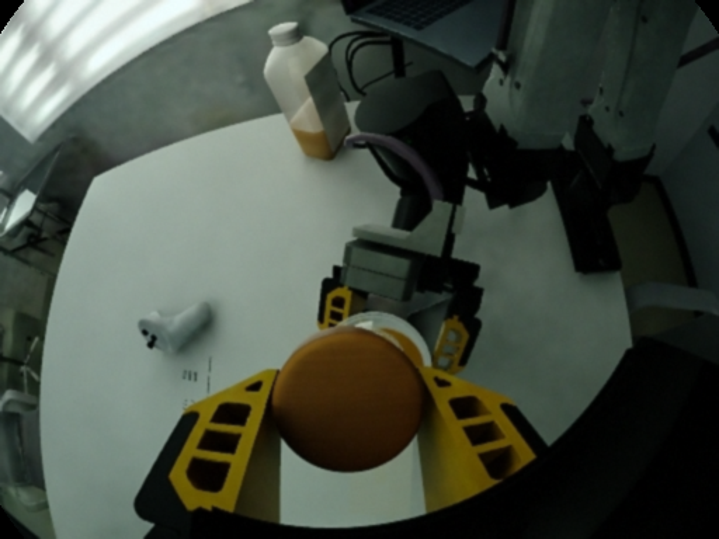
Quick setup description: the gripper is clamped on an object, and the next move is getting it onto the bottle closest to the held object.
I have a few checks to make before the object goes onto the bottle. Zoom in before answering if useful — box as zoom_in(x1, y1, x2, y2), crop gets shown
zoom_in(270, 280, 480, 490)
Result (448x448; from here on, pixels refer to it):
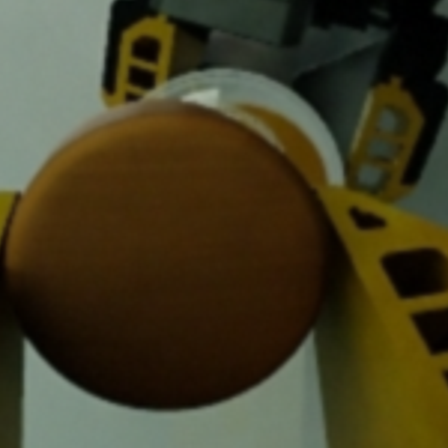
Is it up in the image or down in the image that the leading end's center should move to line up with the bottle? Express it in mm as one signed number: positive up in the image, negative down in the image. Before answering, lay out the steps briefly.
Leading end at [161, 228], bottle at [195, 185]
Gap along the axis ≈ 10.6 mm
Pushed straight on, it lands at [172, 226]
Its miss has a component of 41.4 px down in the image
Scale that way ≈ 4.86 px/mm
Offset = 41.4 / 4.86 = 8.5 mm
So: 8.5
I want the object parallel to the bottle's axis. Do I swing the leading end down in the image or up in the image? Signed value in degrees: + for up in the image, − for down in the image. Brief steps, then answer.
Leading end at [161, 228]
20 mm back along its center line: [168, 264]
If it were straight, that would be at [134, 231]
The difference has a component of 32.3 px down in the image
At about 6.27 px/mm, that's 32.3 / 6.27 = 5.2 mm
Its rear end leans asin(5.2 / 20) = 15° that way, so its leading end points up in the image
So: -15
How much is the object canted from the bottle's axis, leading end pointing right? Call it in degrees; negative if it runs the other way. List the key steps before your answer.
Leading end at [161, 228]
20 mm back along its center line: [168, 264]
If it were straight, that would be at [134, 231]
The difference has a component of 32.1 px right
At about 6.31 px/mm, that's 32.1 / 6.31 = 5.1 mm
Its rear end leans asin(5.1 / 20) = 15° that way, so its leading end points left
So: -15
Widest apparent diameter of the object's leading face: 262 px
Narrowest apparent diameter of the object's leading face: 245 px
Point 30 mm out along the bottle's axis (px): [165, 178]
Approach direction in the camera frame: [0.16, 0.35, 0.92]
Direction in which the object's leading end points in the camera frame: [-0.10, 0.10, 0.99]
